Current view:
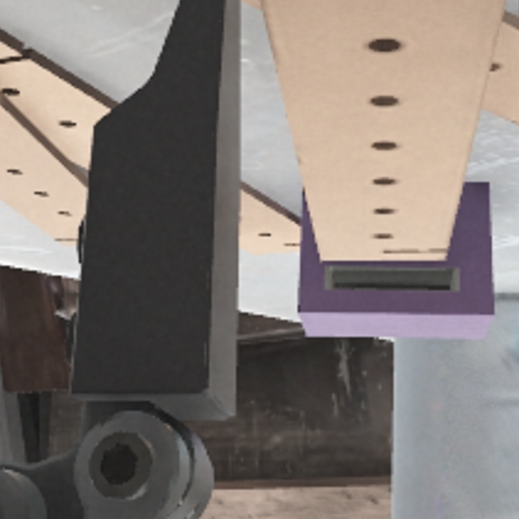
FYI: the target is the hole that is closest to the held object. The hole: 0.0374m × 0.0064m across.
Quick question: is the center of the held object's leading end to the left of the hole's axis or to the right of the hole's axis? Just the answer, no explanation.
left
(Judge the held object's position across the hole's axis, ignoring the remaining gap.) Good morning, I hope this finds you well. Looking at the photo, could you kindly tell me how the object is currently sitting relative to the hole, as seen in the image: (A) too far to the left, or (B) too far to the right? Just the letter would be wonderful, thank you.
A
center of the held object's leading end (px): (383, 254)
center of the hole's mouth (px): (391, 278)
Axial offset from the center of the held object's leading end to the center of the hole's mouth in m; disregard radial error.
Can't tell exactly from nearly end-on: roughly 0.0260 to 0.0600 m. A side view would settle it.
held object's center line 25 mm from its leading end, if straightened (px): (382, 231)
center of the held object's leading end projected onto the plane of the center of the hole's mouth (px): (383, 280)
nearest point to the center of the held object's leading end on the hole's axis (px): (392, 253)
